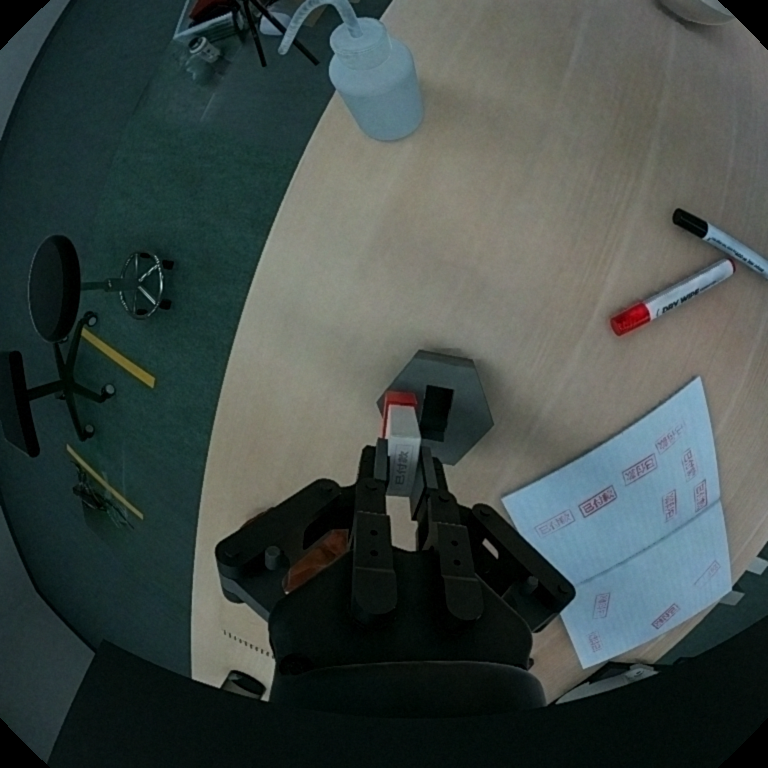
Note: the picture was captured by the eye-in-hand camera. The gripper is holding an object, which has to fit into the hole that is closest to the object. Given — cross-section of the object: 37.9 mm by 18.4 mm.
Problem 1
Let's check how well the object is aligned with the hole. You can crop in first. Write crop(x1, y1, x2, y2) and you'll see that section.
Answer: crop(320, 320, 510, 510)
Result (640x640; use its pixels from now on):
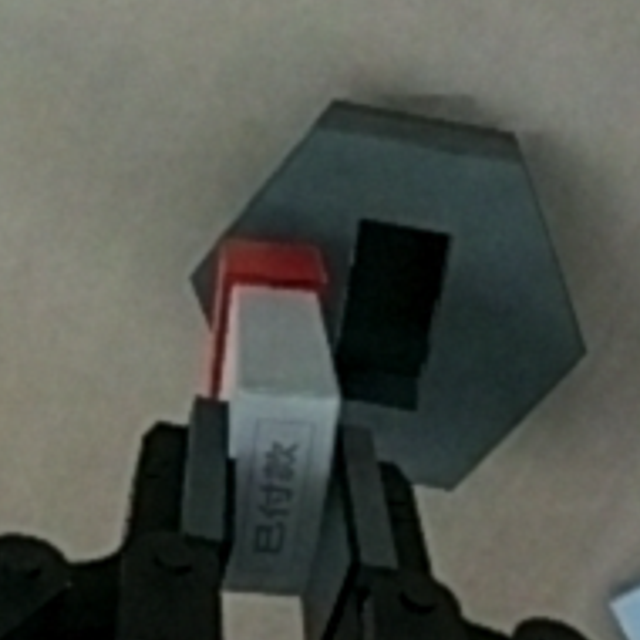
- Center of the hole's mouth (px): [388, 317]
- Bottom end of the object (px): [259, 334]
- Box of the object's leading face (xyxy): [203, 237, 318, 425]
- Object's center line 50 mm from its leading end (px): [270, 449]
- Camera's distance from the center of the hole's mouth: 24.2 cm
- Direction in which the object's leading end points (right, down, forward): [0.00, -0.27, 0.96]
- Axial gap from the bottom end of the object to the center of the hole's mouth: 12.9 mm
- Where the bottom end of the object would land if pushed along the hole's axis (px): [268, 314]
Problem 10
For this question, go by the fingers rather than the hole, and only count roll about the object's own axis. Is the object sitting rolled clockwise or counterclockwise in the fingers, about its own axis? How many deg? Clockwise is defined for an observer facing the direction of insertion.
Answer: Counterclockwise, 6°
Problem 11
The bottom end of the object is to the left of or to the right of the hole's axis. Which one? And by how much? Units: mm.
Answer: Left, 23.7 mm
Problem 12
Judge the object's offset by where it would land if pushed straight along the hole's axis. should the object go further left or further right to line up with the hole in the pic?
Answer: further right
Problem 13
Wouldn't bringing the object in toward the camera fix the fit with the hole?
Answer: Yes
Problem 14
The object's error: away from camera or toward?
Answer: Away from the camera.
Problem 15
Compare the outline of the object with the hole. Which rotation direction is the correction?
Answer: Clockwise
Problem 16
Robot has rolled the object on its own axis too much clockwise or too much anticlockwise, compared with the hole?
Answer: anticlockwise
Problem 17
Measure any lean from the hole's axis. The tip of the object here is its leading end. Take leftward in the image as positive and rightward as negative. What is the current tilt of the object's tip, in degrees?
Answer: 11°
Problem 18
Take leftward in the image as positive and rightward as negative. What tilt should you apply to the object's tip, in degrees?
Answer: -11°
